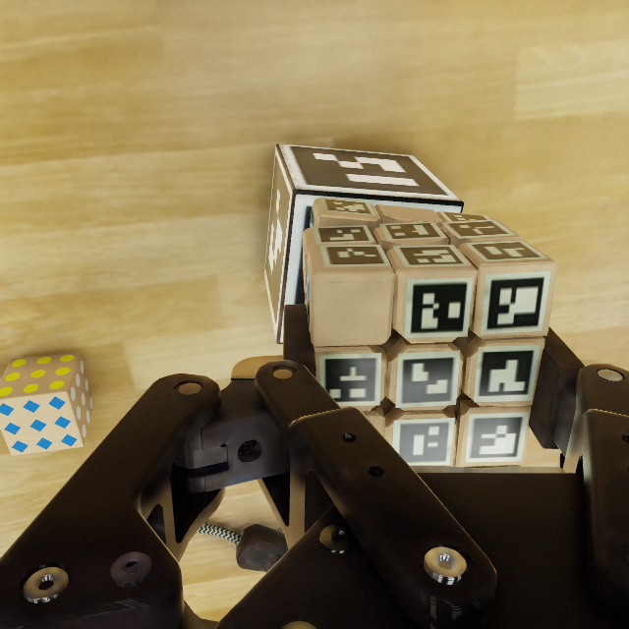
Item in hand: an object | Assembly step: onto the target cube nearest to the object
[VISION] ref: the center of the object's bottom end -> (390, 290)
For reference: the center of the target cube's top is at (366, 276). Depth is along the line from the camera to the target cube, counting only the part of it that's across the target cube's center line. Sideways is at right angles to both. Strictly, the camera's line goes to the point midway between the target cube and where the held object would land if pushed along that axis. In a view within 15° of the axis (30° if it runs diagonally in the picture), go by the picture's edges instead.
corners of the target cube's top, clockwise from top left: (292, 189), (466, 202), (428, 349), (275, 345)
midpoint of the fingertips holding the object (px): (404, 331)
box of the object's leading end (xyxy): [295, 195, 496, 372]
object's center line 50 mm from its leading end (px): (418, 366)
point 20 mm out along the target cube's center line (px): (381, 305)
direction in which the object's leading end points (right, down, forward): [-0.02, -0.42, 0.91]
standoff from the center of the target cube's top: 0.86 cm
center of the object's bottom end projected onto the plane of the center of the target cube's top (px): (383, 278)
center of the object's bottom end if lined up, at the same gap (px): (372, 288)
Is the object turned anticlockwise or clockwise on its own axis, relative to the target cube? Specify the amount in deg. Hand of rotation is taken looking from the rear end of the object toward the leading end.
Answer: 0 deg
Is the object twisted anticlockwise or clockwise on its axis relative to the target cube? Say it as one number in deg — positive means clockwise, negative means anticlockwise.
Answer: 0
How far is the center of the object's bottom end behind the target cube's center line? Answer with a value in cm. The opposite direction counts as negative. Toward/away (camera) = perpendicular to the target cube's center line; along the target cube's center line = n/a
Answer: 0.36
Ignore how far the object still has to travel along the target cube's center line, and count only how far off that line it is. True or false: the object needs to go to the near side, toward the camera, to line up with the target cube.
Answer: True
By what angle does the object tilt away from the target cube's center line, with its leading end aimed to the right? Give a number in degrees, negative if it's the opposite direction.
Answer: 4
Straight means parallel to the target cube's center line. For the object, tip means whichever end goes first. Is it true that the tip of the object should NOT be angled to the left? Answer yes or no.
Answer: no
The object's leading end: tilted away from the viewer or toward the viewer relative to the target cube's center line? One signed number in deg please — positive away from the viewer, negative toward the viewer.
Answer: 8
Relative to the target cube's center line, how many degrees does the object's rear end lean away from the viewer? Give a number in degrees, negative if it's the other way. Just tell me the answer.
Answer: -8
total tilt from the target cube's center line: 9 deg
